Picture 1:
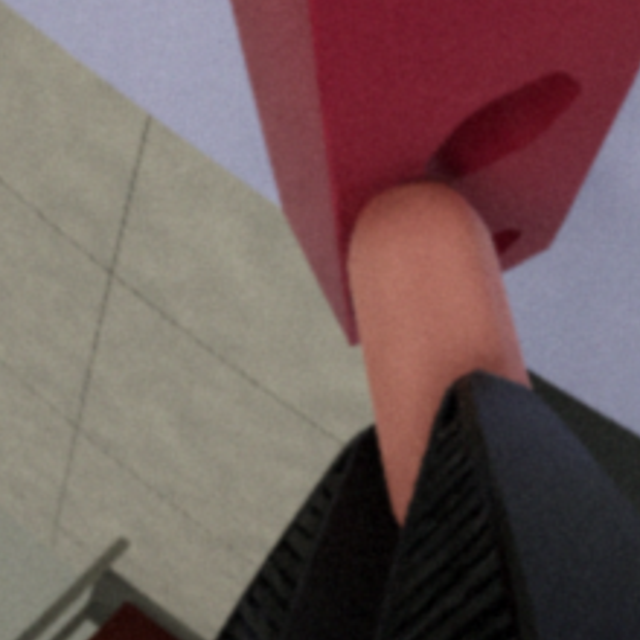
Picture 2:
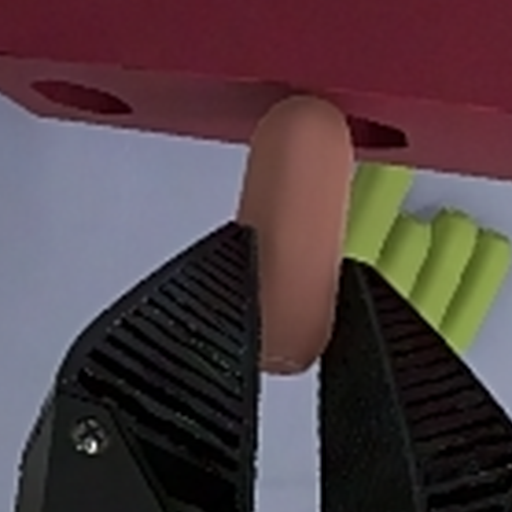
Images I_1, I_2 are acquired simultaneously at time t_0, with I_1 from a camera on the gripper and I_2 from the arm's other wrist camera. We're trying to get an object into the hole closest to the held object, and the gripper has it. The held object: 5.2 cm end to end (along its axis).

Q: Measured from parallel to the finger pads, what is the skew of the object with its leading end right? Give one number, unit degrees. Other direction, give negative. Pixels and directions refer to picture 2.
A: 0.2
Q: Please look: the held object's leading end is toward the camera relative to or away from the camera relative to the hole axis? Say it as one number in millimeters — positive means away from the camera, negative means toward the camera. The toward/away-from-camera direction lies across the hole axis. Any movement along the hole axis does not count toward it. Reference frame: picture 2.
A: -14.8
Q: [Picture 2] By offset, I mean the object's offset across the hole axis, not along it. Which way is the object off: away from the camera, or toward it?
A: toward
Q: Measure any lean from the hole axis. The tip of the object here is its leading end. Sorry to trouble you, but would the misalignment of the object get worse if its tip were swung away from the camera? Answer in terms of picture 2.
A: Yes
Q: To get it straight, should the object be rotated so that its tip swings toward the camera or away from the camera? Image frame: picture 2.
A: Toward the camera
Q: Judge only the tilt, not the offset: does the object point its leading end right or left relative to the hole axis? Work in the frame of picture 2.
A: left
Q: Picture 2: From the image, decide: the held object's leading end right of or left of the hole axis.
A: left
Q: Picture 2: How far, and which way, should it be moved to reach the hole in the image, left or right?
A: 9.3 mm right
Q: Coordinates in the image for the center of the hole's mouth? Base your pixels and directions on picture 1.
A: [505, 128]
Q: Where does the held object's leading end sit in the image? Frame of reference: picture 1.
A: [408, 202]
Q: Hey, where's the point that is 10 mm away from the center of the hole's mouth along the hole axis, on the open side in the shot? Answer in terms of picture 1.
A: [540, 184]
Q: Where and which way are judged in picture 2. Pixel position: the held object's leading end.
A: [308, 113]
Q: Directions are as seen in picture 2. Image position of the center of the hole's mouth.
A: [350, 132]
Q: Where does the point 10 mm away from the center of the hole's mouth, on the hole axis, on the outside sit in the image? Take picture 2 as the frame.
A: [342, 176]
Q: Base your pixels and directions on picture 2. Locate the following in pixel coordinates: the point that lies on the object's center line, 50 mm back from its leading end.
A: [270, 353]
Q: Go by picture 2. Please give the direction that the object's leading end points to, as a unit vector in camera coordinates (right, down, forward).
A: [0.13, -0.85, 0.50]
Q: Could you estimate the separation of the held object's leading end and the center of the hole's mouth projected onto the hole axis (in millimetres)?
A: 1.8 mm
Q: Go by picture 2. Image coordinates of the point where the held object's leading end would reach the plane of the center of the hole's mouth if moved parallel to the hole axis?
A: [310, 105]
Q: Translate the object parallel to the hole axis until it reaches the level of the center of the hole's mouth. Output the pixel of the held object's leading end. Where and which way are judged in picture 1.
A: [402, 191]
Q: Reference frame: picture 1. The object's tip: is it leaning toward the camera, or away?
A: away
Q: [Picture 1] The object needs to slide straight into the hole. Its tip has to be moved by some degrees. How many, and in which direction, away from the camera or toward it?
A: 10.2 degrees, toward the camera.
